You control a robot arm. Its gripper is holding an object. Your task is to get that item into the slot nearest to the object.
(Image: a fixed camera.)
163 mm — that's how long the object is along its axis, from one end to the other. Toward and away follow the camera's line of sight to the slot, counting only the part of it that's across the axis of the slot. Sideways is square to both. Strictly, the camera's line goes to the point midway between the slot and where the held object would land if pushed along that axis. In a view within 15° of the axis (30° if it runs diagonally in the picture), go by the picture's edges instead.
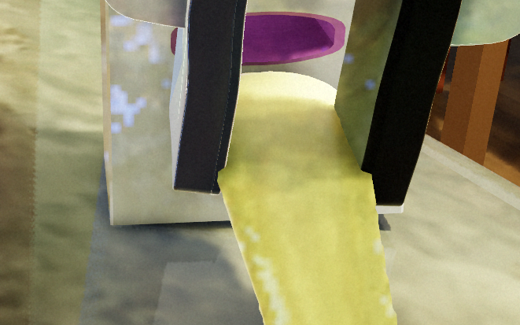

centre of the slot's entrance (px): (258, 38)
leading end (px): (264, 76)
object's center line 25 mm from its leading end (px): (286, 135)
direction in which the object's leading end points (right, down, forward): [-0.01, -0.34, 0.94]
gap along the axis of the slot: 1.00 cm
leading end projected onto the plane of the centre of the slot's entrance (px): (254, 56)
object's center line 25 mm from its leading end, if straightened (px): (294, 139)

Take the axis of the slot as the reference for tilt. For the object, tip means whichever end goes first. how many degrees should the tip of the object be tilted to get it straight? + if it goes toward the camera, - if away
+3°

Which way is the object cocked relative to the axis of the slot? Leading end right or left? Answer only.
right

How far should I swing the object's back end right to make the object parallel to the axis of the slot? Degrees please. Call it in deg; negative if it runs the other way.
2

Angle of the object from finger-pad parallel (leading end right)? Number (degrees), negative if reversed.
-1

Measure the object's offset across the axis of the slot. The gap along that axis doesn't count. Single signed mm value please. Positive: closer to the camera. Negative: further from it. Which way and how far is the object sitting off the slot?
-2.6

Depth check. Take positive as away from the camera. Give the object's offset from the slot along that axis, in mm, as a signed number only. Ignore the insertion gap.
+2.6
